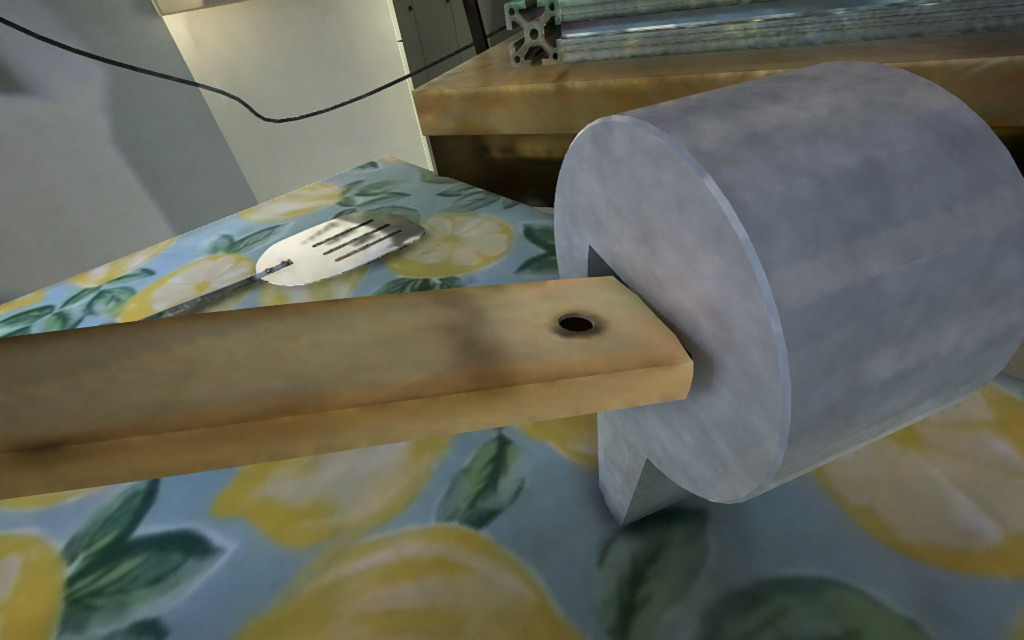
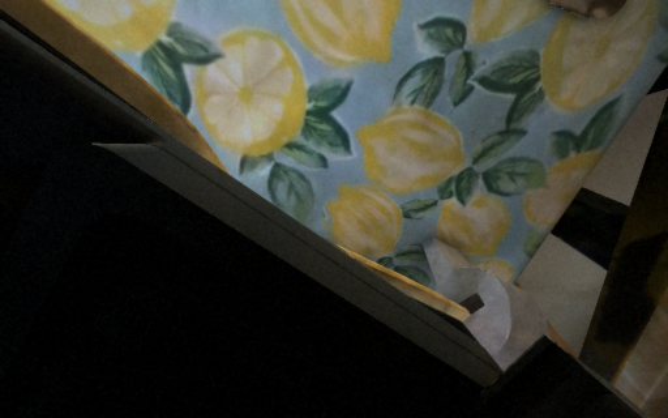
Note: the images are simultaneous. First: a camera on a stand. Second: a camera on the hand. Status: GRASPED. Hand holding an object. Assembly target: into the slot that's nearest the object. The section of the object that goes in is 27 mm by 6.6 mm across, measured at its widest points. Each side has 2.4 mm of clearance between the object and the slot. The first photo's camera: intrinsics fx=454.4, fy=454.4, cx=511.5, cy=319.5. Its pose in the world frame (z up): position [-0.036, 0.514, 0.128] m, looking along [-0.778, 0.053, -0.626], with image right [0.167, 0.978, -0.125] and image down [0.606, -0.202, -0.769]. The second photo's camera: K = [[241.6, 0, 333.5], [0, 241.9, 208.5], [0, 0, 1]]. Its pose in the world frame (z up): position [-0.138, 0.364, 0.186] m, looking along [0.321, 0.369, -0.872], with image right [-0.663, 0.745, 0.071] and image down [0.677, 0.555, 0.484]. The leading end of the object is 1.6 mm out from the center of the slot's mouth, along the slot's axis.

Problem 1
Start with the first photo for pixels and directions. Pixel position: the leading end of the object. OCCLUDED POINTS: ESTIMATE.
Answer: (653, 328)
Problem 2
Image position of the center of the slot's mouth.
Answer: (630, 316)
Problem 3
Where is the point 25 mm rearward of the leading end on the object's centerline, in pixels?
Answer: (491, 347)
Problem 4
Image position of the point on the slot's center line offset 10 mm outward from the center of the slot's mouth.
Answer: (578, 334)
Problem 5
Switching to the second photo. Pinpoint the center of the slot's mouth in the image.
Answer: (463, 310)
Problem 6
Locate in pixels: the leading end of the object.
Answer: (456, 322)
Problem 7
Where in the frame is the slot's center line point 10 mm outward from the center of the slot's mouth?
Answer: (453, 306)
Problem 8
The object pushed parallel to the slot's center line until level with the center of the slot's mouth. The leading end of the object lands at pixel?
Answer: (457, 323)
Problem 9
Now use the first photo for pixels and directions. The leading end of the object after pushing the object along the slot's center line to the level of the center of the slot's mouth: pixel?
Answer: (662, 324)
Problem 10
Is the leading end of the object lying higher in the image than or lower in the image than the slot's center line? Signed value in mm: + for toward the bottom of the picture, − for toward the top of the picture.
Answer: +3.0
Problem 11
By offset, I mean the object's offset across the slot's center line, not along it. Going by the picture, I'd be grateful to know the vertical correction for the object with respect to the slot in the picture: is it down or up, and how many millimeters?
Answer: Up, 3.0 mm
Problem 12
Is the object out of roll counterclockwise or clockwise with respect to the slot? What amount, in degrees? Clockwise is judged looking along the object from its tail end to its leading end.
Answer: 11 deg counterclockwise
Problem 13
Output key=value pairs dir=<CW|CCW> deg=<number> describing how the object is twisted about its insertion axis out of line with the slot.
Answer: dir=CCW deg=11
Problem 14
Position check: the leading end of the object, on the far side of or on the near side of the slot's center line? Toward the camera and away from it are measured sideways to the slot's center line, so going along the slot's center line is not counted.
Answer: near side
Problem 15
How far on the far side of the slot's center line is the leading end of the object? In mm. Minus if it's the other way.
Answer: -9.6
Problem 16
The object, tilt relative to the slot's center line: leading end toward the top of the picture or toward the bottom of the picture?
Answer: down
